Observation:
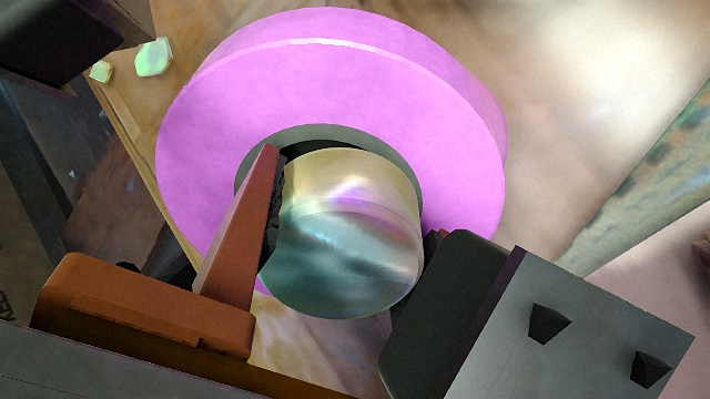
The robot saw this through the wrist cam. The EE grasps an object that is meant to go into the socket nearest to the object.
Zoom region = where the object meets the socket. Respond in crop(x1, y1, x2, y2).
crop(170, 0, 520, 350)
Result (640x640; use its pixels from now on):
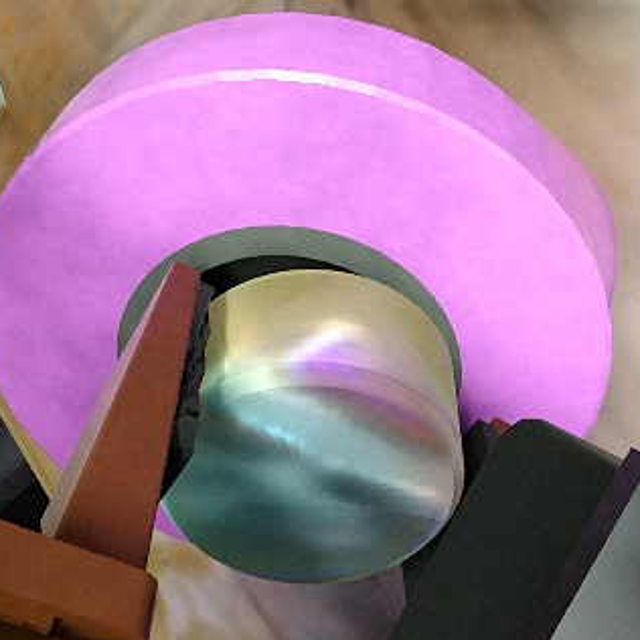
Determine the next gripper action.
Tilt the object's back end 4.0° left, pivoting on its leading end. Shift the object 4 mm left and 2 mm farther from the camera. Then guide it straight in.
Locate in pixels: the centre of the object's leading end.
(311, 390)
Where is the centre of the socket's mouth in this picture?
(287, 379)
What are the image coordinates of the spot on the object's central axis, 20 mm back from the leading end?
(307, 481)
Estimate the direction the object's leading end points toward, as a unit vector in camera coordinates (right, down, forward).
[0.01, -0.65, 0.76]
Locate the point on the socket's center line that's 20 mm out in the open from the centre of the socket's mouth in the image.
(270, 466)
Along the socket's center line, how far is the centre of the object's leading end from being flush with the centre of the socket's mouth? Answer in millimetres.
3 mm
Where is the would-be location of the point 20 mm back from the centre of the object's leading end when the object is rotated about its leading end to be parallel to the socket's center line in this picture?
(297, 481)
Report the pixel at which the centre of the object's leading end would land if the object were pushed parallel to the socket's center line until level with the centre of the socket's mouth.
(314, 376)
